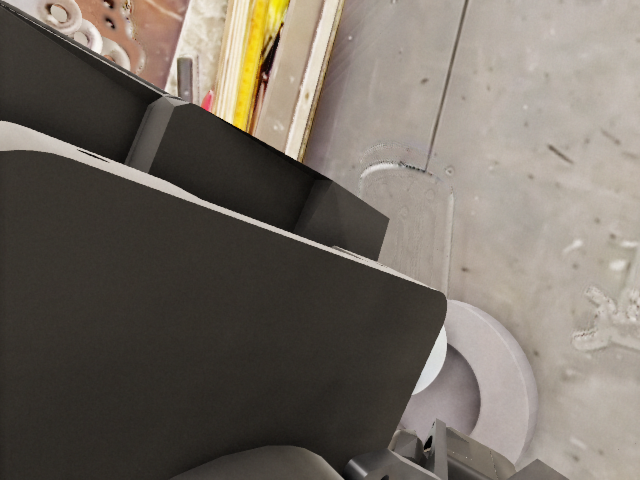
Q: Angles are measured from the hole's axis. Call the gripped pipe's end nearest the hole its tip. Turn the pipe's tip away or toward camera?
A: toward
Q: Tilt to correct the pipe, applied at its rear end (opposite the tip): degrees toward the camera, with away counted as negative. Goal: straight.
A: -2°
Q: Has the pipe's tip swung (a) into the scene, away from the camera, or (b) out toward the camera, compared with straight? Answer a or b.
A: a
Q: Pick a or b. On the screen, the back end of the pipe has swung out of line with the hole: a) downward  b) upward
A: b
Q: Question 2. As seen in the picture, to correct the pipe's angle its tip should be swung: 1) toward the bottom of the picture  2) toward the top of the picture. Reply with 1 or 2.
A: 2
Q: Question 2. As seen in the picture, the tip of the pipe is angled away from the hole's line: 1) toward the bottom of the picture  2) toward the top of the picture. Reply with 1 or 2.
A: 1
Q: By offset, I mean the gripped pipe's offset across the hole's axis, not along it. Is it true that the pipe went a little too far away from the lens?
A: Yes
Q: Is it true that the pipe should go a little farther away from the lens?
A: No
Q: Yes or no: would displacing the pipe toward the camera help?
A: Yes
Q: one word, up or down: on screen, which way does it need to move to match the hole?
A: down
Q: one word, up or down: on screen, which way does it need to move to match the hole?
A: down
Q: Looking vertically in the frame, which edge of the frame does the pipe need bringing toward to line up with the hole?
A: The bottom edge
